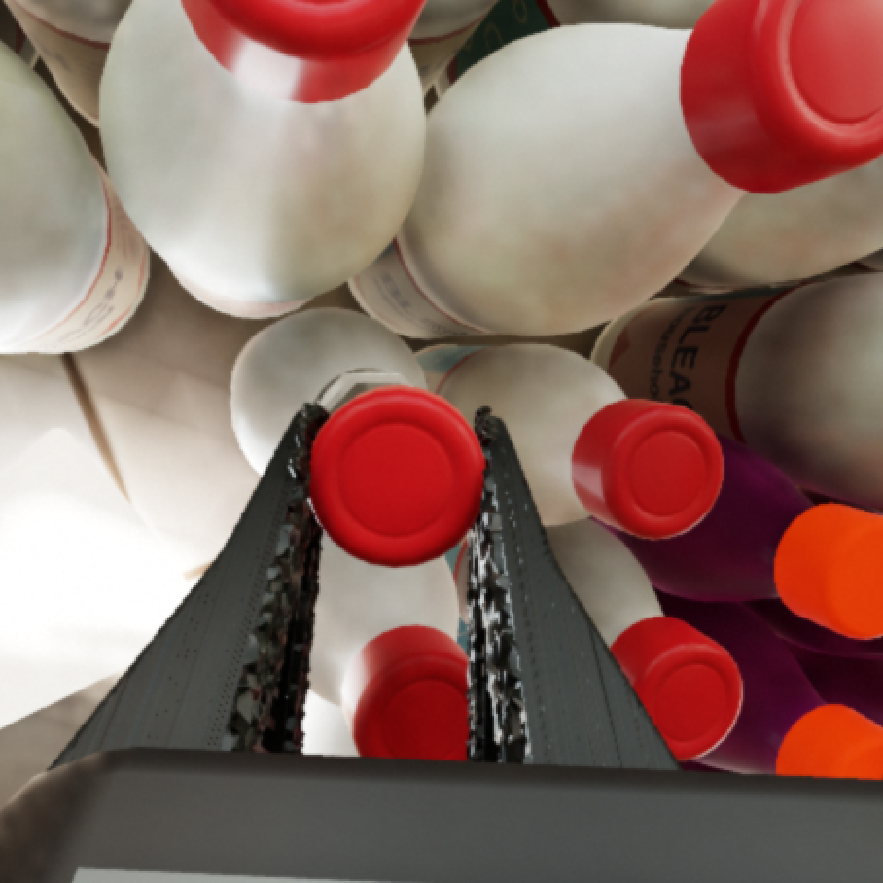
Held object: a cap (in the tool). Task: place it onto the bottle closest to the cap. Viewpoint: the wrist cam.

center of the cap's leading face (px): [398, 468]
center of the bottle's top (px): [378, 434]
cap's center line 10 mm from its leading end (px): [396, 477]
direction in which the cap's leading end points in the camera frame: [0.00, -0.09, 1.00]
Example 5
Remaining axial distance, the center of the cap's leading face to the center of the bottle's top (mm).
Unclear when looking along the axis: about 5 to 20 mm. A side view would settle it.
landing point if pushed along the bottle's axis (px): [385, 459]
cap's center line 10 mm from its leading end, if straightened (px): [412, 478]
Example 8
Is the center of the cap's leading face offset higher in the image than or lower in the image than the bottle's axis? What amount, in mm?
5 mm lower
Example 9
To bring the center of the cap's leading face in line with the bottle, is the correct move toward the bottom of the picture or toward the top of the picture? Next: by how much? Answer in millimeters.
5 mm up
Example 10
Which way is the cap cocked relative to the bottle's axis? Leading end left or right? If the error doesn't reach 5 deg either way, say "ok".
right
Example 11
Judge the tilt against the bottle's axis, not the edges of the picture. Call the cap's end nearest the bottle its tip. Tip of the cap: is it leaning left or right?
Right.
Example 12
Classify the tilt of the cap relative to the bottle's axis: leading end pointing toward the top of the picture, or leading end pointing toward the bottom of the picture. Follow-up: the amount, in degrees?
2 deg down
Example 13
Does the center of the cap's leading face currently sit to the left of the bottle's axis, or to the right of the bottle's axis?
right
